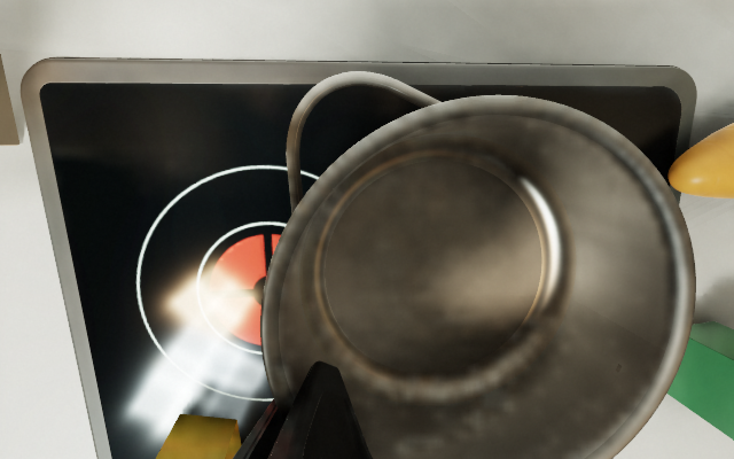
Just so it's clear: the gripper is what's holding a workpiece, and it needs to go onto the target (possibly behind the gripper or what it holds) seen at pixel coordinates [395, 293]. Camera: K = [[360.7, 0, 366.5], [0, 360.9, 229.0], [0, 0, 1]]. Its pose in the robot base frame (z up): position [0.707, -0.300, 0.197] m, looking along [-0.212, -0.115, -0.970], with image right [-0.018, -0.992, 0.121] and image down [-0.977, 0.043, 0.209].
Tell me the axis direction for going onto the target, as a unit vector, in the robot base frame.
[0.00, 0.00, -1.00]
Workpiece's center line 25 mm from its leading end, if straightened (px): [457, 295]
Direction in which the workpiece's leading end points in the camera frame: [-0.09, -0.18, 0.98]
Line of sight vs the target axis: 25.0°
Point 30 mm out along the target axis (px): [411, 324]
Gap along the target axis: 13.6 mm
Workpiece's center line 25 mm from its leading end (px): [455, 293]

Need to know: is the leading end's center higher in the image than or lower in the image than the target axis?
Higher

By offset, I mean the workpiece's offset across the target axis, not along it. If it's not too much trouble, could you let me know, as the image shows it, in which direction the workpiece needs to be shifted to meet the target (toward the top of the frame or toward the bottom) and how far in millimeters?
Toward the bottom of the frame, 14.3 mm

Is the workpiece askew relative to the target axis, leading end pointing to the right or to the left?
Right

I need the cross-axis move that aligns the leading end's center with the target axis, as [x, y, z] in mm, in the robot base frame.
[-14.0, 14.2, 0.0]
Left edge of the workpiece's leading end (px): [311, 276]
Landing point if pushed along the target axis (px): [426, 262]

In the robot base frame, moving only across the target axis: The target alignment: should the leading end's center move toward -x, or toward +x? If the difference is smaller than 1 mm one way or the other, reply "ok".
-x

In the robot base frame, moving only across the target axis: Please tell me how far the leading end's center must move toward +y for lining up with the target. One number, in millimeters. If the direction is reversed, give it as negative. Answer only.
14.2
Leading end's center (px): [435, 272]

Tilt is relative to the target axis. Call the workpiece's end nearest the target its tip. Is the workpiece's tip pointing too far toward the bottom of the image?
Yes

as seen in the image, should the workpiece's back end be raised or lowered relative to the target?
it should be lowered.
